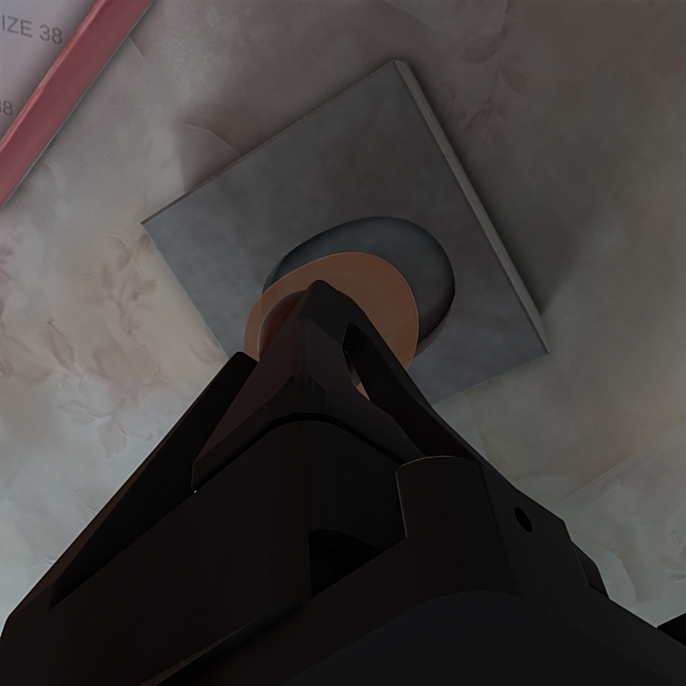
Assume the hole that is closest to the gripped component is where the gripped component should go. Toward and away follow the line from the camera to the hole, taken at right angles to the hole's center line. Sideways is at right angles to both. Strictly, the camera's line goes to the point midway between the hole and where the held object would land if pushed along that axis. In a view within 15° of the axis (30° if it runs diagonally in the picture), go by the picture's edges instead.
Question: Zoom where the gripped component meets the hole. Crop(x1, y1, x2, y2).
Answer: crop(120, 130, 530, 540)
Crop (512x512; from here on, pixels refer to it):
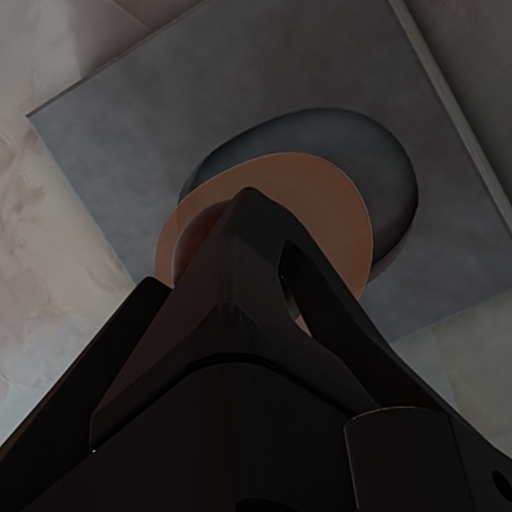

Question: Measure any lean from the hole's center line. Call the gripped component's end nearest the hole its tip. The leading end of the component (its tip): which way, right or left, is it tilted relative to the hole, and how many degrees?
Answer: Right, 25°

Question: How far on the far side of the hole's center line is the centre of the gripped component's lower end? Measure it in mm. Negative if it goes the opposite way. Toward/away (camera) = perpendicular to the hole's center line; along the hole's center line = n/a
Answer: +8.4

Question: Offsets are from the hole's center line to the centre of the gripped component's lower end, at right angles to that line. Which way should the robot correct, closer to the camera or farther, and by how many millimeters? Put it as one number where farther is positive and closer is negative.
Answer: -8.4 mm

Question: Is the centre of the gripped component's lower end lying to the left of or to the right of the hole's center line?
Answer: left

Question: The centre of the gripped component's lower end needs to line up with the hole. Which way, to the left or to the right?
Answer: right

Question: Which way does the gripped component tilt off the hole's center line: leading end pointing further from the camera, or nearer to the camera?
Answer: further

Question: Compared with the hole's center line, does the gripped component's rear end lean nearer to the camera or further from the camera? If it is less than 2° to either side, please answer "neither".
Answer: nearer
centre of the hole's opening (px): [293, 211]
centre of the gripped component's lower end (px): [257, 256]
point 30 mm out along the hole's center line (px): [263, 261]
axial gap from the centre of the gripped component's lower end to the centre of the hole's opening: 9.8 mm
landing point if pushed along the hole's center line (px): [267, 240]
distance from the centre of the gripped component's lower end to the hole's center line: 8.5 mm
